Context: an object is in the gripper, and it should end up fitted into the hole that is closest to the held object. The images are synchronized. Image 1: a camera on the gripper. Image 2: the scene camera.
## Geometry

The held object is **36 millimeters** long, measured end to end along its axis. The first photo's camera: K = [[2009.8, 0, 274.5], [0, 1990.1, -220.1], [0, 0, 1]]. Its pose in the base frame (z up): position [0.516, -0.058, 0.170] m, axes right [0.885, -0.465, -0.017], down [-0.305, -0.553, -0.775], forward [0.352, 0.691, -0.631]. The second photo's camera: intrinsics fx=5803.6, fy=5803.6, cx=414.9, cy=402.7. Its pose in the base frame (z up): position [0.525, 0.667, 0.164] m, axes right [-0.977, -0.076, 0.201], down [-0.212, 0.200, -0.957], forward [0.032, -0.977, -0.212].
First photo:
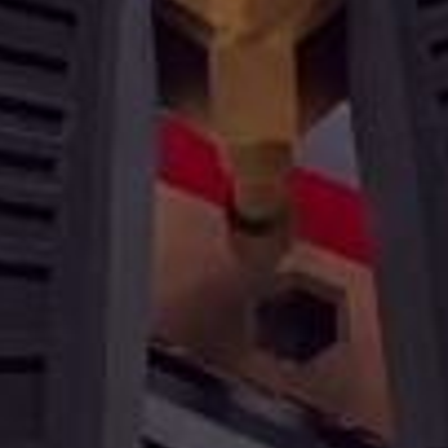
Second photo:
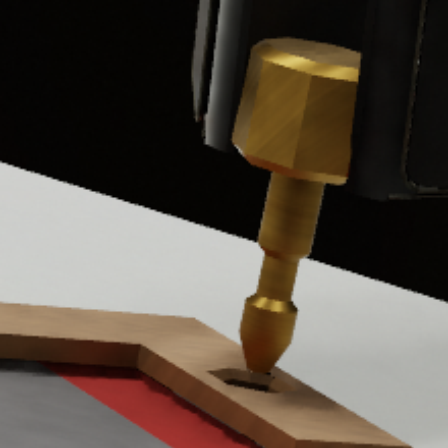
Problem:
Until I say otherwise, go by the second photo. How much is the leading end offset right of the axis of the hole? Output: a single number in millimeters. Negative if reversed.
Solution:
+0.5

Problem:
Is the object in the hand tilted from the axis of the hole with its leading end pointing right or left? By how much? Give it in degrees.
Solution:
left, 0.4°

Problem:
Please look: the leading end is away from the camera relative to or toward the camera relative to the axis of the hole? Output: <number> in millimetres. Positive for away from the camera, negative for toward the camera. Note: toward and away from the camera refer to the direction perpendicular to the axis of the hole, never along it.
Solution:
-4.8

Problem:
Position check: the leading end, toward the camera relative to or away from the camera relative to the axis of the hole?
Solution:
toward

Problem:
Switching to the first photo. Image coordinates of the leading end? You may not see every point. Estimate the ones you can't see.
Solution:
(262, 264)

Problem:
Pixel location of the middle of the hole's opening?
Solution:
(296, 317)

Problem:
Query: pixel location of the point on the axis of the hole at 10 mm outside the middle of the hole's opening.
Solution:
(295, 244)

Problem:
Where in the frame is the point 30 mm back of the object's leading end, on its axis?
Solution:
(250, 23)

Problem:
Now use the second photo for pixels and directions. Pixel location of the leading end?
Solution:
(257, 371)

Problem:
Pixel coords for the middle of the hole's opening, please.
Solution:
(251, 380)

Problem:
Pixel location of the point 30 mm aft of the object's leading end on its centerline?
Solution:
(312, 110)

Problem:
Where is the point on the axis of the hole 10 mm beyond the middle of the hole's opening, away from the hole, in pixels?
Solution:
(269, 294)

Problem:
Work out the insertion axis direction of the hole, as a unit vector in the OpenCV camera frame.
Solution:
[-0.20, 0.96, 0.21]

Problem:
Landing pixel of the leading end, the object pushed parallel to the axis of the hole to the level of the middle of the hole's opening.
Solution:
(253, 390)

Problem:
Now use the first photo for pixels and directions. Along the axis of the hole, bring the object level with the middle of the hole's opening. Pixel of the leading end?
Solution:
(263, 280)

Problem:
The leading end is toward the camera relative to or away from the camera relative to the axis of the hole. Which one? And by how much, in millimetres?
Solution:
away, 3.9 mm

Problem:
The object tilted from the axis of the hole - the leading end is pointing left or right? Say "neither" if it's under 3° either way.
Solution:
neither

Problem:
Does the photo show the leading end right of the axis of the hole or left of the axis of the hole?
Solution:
left
